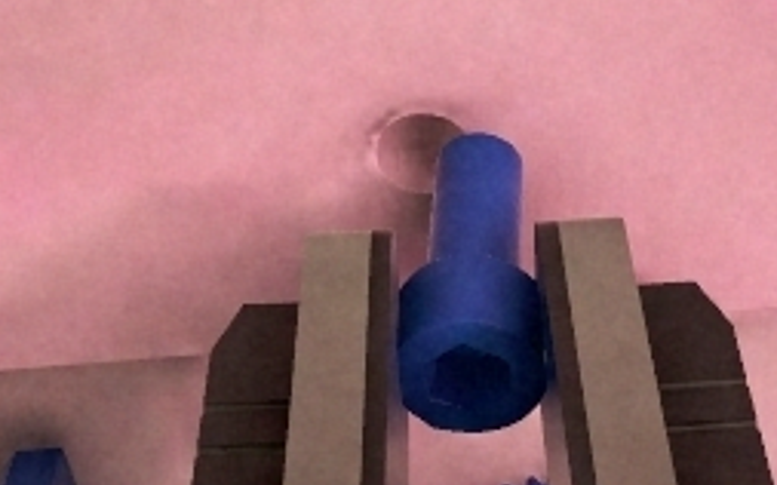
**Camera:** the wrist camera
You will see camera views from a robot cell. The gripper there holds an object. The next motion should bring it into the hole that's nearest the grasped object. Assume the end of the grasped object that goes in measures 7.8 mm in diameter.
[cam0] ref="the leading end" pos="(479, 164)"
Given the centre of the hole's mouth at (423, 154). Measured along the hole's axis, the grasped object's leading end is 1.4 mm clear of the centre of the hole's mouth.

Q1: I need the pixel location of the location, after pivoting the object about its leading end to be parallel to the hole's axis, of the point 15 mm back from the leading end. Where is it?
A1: (475, 269)
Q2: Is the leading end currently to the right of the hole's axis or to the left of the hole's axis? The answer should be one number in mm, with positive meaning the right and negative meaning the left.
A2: 5
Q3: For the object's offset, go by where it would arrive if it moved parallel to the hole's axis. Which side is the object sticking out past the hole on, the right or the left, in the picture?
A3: right
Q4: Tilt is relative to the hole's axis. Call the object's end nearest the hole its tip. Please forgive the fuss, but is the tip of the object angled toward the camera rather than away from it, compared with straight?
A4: Yes
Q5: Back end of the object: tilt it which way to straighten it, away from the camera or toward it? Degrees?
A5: Toward the camera, 3°
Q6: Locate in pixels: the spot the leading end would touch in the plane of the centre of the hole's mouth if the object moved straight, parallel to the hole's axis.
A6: (480, 155)
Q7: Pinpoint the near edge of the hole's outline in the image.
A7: (425, 115)
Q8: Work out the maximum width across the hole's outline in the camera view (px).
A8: 92 px
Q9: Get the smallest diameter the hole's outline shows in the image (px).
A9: 76 px
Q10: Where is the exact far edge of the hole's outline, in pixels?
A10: (421, 192)
